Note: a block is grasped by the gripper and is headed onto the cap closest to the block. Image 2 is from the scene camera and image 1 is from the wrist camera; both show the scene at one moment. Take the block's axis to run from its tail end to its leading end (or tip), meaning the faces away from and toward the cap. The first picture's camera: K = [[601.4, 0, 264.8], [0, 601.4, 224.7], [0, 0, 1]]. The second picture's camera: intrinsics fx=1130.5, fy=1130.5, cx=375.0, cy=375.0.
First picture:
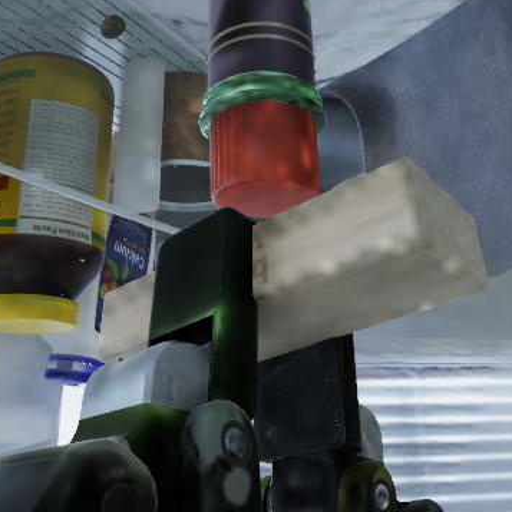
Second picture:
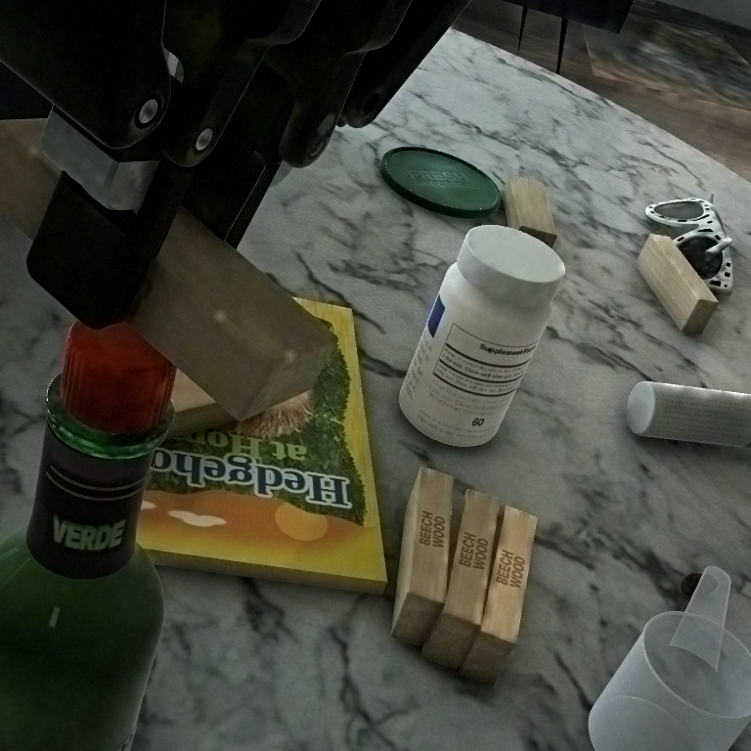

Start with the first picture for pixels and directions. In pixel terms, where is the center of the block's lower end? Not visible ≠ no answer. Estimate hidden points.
[268, 256]
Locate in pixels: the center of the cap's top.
[265, 201]
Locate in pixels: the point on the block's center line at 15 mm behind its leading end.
[270, 326]
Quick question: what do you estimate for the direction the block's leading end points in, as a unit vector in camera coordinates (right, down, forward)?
[-0.02, -0.85, 0.52]
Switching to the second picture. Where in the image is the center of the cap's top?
[125, 337]
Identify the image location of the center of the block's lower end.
[137, 291]
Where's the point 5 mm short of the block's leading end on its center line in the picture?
[146, 271]
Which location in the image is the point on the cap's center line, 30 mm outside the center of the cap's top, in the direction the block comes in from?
[151, 212]
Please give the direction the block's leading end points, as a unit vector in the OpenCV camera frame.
[-0.49, 0.74, 0.46]
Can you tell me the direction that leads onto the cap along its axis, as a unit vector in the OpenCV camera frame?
[-0.29, 0.78, 0.56]
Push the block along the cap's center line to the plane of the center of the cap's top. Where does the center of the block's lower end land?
[127, 338]
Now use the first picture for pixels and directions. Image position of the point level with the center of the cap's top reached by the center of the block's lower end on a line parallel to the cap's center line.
[266, 200]
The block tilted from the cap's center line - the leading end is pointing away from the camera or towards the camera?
Away
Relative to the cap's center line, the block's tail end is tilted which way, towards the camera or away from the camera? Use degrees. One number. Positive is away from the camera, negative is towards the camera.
-13
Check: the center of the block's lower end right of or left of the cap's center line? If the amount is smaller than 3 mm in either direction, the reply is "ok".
ok
